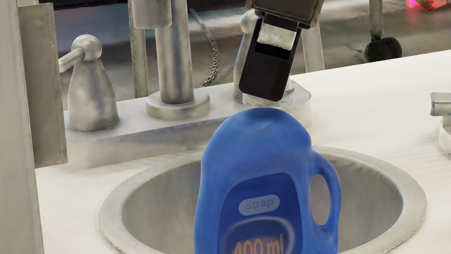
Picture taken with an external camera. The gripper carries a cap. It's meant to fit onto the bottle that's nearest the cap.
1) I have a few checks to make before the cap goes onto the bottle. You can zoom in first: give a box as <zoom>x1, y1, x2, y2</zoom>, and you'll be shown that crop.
<zoom>220, 70, 320, 170</zoom>
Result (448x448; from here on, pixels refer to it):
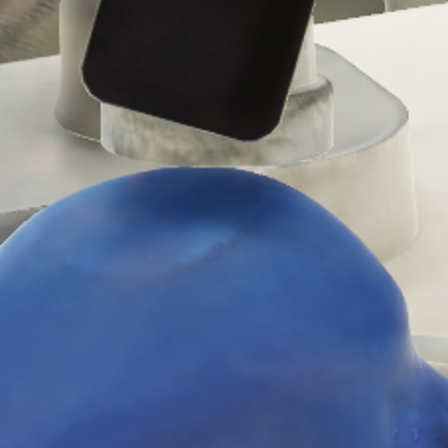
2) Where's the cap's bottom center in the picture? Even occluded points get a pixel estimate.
(216, 146)
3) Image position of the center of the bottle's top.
(185, 179)
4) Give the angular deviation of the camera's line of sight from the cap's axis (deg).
79°
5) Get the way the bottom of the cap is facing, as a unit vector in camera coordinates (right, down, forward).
[0.00, 0.98, 0.20]
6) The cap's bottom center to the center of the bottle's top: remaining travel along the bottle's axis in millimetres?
3.0 mm
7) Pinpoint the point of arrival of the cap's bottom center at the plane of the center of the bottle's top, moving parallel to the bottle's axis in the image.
(218, 172)
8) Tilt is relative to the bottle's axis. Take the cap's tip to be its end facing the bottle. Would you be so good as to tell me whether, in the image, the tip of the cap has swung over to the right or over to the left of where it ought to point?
It has swung 3° over to the left.
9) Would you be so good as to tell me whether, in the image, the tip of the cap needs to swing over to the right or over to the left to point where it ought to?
It needs to swing 3° over to the right.
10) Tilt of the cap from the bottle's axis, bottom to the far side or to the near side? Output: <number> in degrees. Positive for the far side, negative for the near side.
-9
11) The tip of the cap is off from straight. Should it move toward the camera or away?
away
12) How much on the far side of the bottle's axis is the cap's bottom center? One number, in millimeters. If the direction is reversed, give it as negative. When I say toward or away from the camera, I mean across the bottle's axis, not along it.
2.0
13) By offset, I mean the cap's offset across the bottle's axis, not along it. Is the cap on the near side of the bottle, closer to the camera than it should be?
No
